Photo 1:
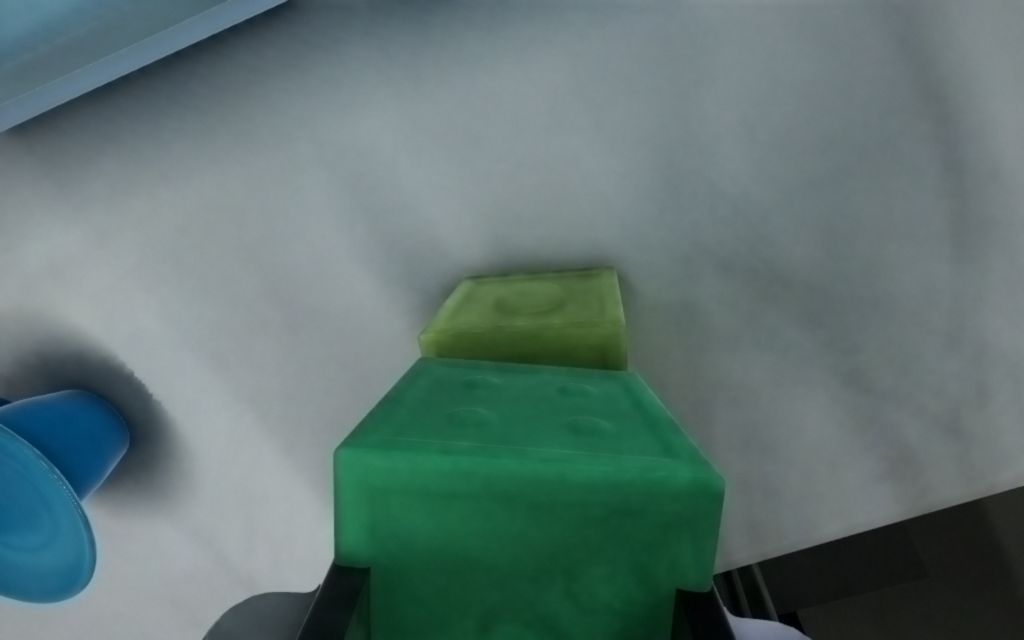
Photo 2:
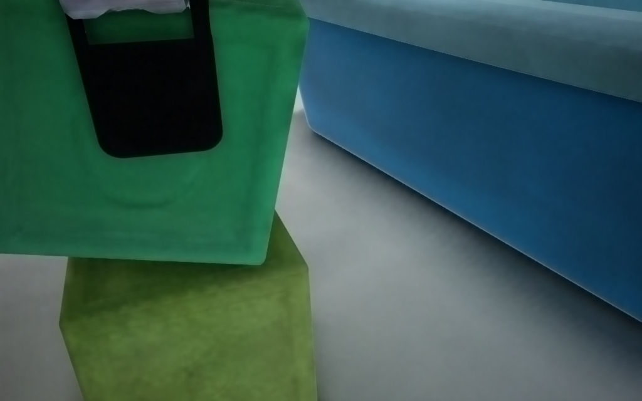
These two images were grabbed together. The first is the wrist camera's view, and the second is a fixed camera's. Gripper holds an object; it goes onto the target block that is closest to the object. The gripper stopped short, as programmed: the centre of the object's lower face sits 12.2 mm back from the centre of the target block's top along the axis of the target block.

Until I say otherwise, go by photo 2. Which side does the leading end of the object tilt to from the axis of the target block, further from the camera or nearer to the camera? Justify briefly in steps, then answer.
If it were straight, the object would be seen about 66° from end-on
It's seen about 58° from end-on
Its back end leans 66 - 58 = 8° nearer to the camera, so its leading end points further from the camera
Answer: Further
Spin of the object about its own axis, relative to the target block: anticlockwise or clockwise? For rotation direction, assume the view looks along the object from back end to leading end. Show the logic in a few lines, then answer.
Across its leading end, its midline runs from [28, 184] to [257, 202]
Matched to the target block, that would run from [24, 194] to [255, 193]
So it's rolled about 10° clockwise
Answer: Clockwise
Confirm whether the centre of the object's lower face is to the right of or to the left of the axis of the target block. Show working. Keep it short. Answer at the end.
Leading end at [148, 194], target block at [178, 233]
Gap along the axis ≈ 12.2 mm
Pushed straight on, it lands at [157, 236]
Its miss has a component of 20.7 px to the left
Scale that way ≈ 4.03 px/mm
Offset = 20.7 / 4.03 = 5.1 mm
Answer: Left
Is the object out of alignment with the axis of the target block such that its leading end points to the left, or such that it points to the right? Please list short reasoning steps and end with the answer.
Leading end at [148, 194]
30 mm back along its center line: [152, 78]
If it were straight, that would be at [122, 73]
The difference has a component of 28.3 px to the right
At about 4.71 px/mm, that's 28.3 / 4.71 = 6.0 mm
Its back end leans asin(6.0 / 30) = 12° that way, so its leading end points to the left
Answer: Left
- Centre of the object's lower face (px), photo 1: [521, 465]
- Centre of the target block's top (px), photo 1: [527, 421]
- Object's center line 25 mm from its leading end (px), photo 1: [520, 523]
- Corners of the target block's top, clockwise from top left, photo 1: [414, 335], [626, 324], [632, 500], [448, 497]
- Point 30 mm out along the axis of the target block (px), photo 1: [511, 500]
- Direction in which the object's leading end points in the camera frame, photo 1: [0.03, -0.18, 0.98]
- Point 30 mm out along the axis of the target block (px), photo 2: [156, 123]
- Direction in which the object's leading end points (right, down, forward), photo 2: [-0.19, 0.84, 0.51]
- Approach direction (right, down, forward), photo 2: [0.05, 0.89, 0.46]
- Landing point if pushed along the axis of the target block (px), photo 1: [527, 436]
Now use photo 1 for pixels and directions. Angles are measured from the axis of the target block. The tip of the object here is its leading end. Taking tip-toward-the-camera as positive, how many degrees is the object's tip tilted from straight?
-13 degrees
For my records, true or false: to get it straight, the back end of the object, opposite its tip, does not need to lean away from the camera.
False
